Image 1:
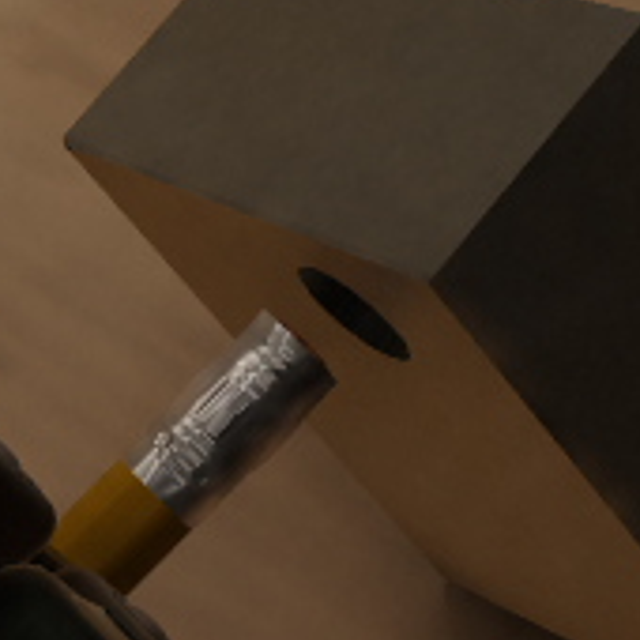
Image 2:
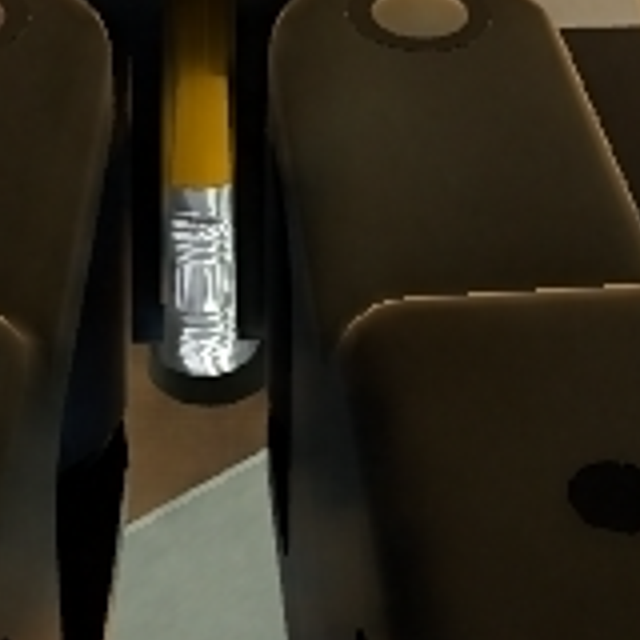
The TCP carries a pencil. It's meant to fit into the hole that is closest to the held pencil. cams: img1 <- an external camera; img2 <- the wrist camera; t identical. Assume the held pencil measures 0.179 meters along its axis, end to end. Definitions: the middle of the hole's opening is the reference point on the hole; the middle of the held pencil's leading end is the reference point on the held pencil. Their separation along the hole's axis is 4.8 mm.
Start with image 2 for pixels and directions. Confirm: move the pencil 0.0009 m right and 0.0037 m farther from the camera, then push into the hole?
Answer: No. Tilt the pencil's tail end 11° left and 6° closer to the camera, pivoting on its leading end. Then make that move, and push it straight in.
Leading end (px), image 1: [305, 341]
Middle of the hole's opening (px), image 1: [353, 313]
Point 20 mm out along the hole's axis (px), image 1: [185, 517]
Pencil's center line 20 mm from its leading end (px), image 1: [113, 535]
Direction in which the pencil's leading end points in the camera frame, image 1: [0.70, -0.71, 0.03]
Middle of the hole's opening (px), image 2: [218, 350]
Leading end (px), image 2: [203, 344]
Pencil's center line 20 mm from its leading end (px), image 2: [198, 100]
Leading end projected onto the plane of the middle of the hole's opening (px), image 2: [215, 390]
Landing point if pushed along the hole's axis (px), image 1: [346, 292]
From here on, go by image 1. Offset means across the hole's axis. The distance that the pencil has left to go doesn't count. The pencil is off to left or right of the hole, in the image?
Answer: Left
